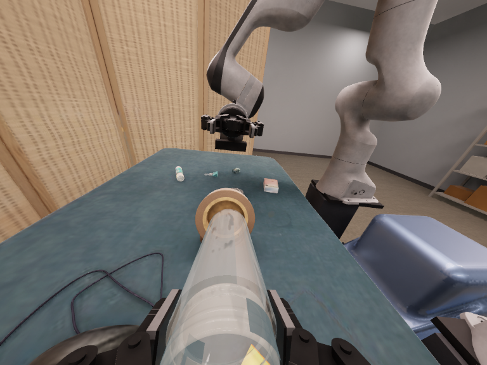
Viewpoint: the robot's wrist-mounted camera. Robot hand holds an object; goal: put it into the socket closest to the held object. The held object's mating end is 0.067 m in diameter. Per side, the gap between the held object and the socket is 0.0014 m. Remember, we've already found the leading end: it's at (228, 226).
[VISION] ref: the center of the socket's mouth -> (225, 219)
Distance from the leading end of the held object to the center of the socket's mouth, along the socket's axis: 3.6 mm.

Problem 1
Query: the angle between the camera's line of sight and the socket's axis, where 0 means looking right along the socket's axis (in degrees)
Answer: 18 deg

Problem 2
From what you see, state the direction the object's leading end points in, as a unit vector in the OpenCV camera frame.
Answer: [-0.09, -0.09, 0.99]

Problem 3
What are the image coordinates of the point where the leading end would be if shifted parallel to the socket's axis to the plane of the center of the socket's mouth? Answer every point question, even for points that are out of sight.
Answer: (228, 226)

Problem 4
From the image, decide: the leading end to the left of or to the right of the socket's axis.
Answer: Right

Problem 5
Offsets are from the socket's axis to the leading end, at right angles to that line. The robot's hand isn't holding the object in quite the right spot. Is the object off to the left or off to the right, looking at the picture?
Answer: It's off to the right.

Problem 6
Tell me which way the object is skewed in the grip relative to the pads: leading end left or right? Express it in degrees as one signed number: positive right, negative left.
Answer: 0

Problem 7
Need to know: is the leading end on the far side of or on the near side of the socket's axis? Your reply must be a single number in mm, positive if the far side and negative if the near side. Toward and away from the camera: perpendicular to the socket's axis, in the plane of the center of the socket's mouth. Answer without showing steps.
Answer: 12.2

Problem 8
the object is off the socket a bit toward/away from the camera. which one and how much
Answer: away, 12.2 mm

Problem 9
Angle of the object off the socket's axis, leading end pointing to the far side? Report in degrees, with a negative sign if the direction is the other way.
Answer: -1
